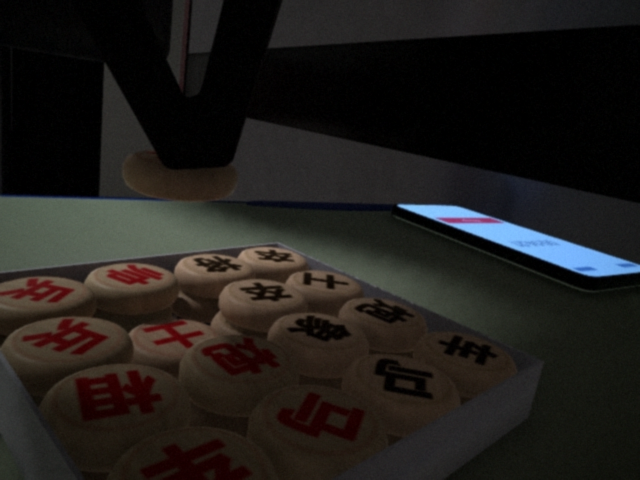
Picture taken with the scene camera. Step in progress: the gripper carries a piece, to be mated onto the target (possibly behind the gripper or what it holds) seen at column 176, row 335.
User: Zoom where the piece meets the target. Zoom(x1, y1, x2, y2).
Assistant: zoom(10, 100, 330, 420)
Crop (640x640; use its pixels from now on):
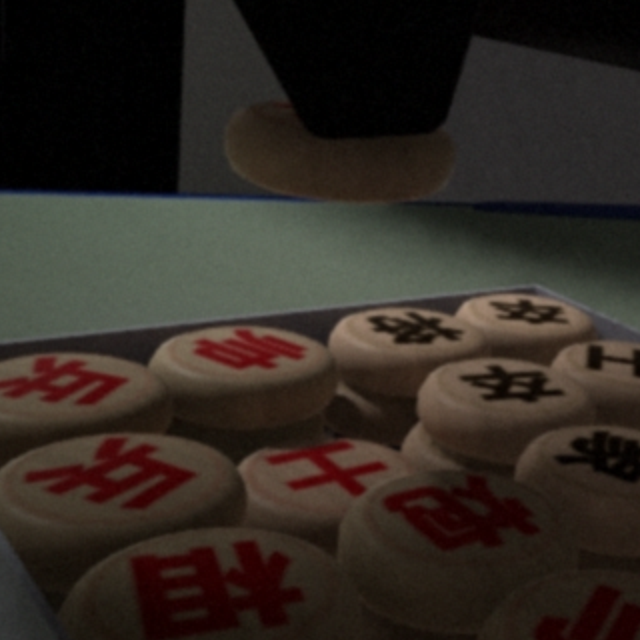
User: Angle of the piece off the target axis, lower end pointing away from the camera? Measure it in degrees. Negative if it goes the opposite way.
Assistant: 1
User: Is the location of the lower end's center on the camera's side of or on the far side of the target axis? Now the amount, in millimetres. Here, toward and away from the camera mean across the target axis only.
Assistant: 2.3 mm to the camera's side
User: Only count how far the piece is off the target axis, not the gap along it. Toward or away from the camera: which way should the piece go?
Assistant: Away from the camera
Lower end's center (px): (341, 182)
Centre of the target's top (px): (332, 470)
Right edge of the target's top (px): (427, 473)
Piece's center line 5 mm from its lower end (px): (343, 141)
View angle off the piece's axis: 78°
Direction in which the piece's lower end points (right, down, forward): [-0.14, 0.95, 0.27]
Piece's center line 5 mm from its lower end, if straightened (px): (344, 141)
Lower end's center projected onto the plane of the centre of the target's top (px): (318, 478)
